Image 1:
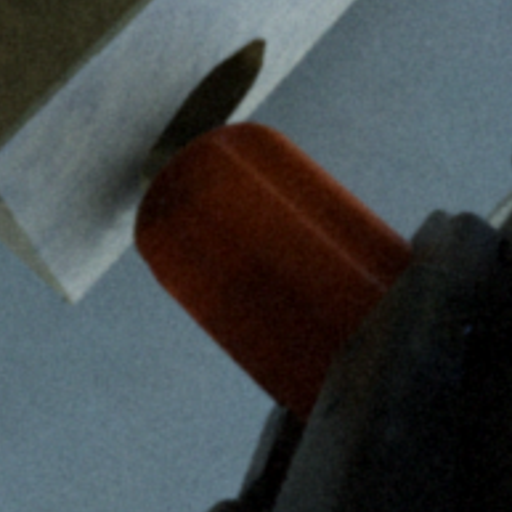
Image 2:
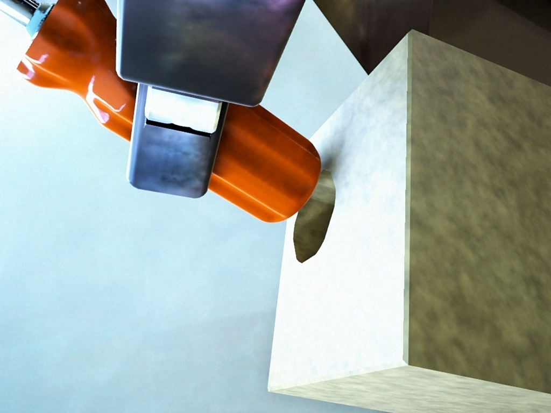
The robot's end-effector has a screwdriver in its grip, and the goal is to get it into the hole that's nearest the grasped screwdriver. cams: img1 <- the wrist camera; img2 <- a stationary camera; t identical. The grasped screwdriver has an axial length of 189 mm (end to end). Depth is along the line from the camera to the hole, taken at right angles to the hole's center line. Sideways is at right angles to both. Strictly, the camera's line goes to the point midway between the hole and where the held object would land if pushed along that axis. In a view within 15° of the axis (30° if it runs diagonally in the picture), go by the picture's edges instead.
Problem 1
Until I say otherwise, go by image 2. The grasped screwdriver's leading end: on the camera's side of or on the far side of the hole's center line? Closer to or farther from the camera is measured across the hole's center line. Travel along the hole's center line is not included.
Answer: far side

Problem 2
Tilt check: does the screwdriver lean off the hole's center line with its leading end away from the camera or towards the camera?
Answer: away

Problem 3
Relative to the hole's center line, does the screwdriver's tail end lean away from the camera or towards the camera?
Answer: towards

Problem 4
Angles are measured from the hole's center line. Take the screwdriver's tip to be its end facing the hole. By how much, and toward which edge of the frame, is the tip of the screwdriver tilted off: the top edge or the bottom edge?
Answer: 14.6° toward the bottom edge

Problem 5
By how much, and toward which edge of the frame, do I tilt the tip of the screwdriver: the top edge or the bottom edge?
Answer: 14.6° toward the top edge

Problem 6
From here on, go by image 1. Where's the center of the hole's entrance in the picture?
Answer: (204,116)

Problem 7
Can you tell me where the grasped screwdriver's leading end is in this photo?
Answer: (196,185)

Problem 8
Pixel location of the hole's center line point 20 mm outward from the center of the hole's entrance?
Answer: (304,197)

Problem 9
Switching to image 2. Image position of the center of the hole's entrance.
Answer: (312,215)

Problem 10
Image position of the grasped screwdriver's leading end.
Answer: (295,188)

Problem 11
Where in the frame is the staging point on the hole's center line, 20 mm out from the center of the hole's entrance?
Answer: (253,199)

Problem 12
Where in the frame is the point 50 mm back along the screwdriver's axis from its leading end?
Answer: (163,101)

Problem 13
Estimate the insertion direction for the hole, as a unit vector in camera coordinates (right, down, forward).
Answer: [0.92, 0.26, 0.29]

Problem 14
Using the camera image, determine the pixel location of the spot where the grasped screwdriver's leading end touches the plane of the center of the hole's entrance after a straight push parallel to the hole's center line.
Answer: (312,193)

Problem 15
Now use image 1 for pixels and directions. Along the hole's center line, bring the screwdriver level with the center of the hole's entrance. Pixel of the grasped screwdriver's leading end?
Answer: (166,161)

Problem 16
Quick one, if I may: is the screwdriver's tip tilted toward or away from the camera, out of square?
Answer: Away

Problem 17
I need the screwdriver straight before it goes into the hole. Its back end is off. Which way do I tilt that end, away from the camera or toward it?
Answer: Away from the camera.

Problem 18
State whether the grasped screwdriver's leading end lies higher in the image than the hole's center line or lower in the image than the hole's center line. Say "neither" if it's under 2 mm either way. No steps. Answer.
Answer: lower
